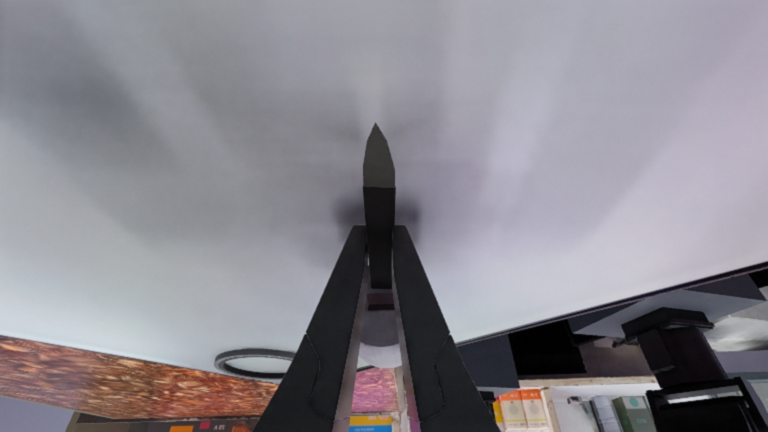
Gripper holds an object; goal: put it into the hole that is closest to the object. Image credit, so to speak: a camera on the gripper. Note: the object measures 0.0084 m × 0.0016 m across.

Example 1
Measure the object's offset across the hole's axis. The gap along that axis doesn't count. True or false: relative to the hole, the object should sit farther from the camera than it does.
False
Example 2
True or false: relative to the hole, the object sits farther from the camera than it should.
True
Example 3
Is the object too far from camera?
Yes
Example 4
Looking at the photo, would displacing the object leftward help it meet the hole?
Yes
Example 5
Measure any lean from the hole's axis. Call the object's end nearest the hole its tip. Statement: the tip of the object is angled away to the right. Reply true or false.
false
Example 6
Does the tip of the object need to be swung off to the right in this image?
Yes.
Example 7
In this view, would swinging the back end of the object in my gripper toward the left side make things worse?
No
